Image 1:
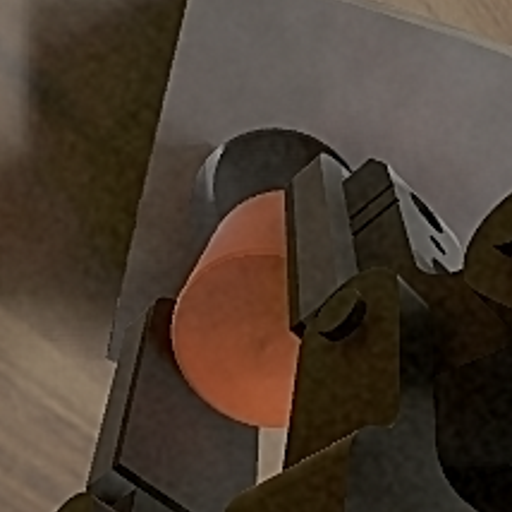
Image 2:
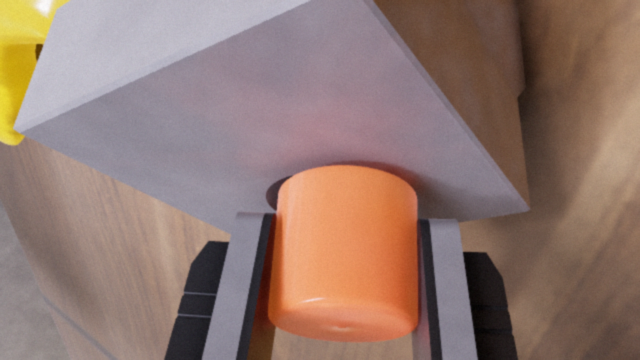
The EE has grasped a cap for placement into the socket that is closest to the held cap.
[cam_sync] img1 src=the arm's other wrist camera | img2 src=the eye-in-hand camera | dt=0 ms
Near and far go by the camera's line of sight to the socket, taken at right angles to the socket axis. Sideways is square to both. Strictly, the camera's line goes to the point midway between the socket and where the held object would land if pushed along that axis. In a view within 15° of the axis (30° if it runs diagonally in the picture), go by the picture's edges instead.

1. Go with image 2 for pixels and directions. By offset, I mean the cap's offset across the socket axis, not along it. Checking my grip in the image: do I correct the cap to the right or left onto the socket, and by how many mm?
Left, 3.0 mm
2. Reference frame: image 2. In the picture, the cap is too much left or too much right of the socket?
Too much right
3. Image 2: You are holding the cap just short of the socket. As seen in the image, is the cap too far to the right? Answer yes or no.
Yes
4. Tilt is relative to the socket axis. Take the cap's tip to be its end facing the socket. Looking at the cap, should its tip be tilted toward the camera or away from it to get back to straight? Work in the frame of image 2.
toward
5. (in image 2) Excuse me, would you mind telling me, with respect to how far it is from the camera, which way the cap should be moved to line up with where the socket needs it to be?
Farther from the camera
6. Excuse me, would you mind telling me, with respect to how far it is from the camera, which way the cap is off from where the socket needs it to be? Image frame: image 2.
Too near the camera
